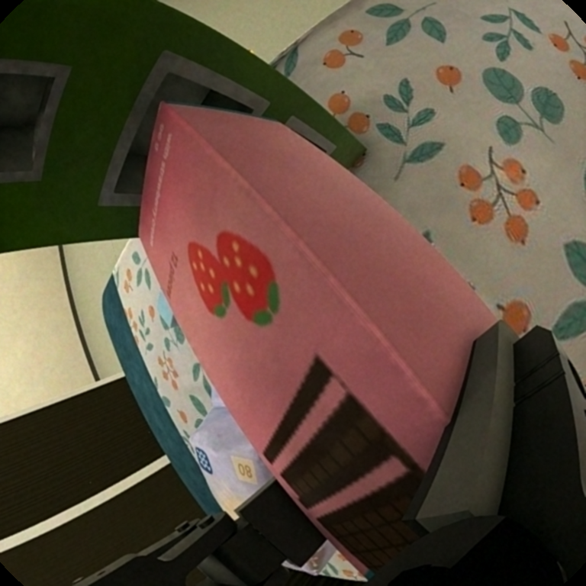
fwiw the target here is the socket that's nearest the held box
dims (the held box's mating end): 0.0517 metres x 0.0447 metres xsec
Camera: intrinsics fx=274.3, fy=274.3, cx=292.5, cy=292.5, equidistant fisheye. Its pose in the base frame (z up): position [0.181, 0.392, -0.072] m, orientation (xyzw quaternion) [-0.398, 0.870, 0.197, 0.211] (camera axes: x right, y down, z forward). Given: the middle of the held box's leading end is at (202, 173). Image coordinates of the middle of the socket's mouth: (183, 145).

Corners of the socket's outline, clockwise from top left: (167, 71), (255, 109), (196, 198), (112, 194)
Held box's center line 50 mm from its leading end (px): (278, 268)
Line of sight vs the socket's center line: 40 degrees
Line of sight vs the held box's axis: 38 degrees
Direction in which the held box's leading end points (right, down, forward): [-0.58, -0.74, 0.35]
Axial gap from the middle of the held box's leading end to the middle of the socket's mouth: 20.1 mm
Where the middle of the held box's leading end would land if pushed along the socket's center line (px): (182, 146)
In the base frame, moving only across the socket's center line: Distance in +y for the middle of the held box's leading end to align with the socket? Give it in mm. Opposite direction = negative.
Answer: -0.4
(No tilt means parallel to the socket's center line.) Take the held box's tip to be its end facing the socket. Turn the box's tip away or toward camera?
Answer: toward
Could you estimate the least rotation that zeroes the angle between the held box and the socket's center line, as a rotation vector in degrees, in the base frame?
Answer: [0, -7, -5]
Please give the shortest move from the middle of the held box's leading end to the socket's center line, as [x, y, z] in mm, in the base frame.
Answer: [0.0, -0.4, -0.3]
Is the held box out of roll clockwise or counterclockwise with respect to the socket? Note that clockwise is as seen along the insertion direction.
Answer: Counterclockwise
